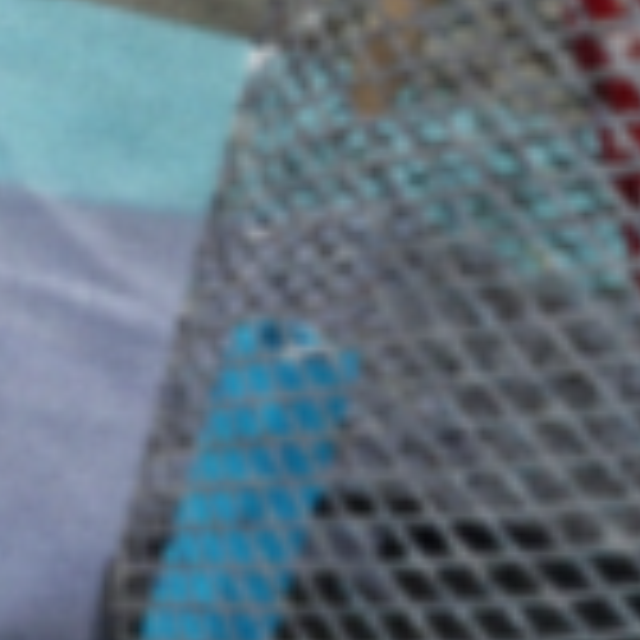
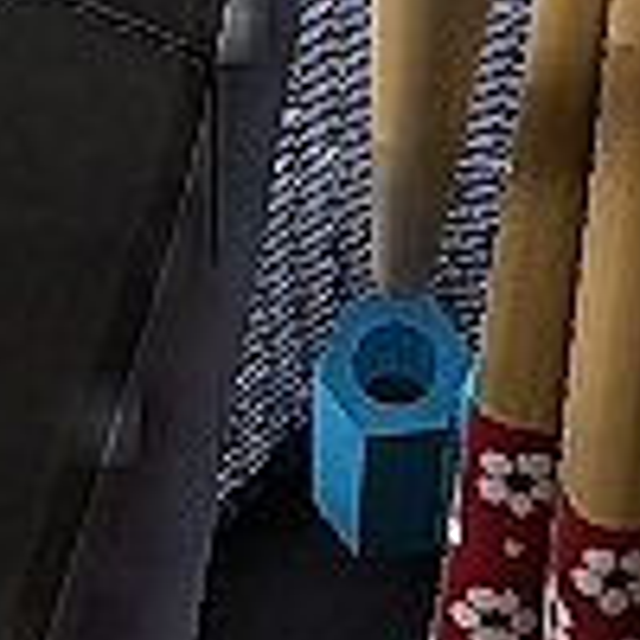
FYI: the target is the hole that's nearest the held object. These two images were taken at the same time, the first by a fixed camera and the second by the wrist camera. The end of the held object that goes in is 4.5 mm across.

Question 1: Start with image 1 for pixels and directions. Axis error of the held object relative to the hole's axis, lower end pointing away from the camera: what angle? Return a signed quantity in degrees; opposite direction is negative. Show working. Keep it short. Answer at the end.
If it were straight, the held object would be seen about 81° from end-on
It's seen about 81° from end-on
Its upper end leans 81 - 81 = 0°
=> 0
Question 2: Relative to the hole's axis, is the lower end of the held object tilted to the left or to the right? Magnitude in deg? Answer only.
4° left
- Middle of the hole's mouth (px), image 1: (298, 343)
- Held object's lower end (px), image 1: (362, 119)
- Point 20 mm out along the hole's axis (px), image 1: (376, 97)
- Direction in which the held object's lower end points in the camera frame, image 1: [-0.37, 0.90, 0.23]
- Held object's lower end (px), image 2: (401, 277)
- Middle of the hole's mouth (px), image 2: (395, 364)
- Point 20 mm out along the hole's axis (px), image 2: (401, 276)
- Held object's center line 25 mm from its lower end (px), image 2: (412, 181)
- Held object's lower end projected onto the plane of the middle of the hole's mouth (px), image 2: (396, 356)
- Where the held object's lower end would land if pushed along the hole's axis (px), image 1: (291, 341)
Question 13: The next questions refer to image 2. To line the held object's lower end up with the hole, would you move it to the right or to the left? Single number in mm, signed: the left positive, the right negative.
0.0
